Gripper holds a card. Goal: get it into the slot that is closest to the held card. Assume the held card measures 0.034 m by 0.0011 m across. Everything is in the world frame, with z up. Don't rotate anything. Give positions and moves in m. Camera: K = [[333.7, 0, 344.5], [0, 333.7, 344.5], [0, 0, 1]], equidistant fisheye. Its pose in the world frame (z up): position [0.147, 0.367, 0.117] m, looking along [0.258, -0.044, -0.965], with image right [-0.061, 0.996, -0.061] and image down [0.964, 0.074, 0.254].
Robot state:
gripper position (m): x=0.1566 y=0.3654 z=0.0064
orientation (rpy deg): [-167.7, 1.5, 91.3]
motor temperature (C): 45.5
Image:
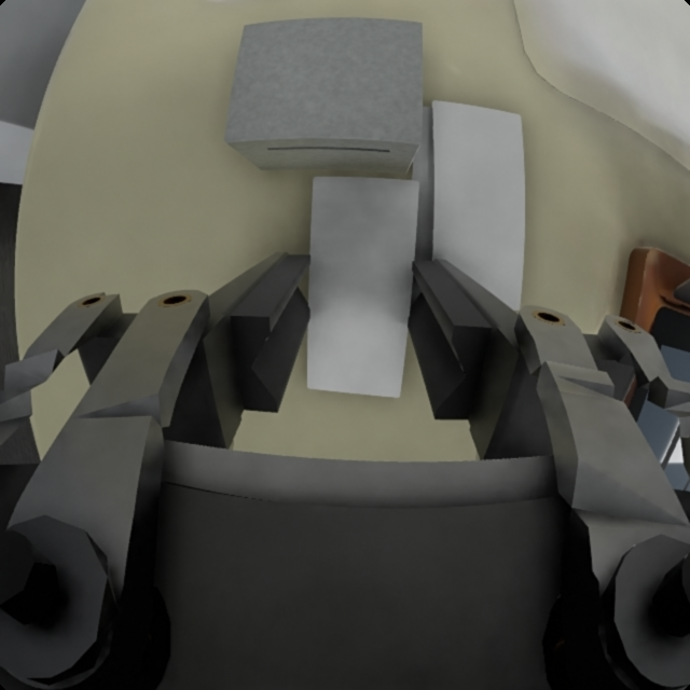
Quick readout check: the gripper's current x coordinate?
0.1566
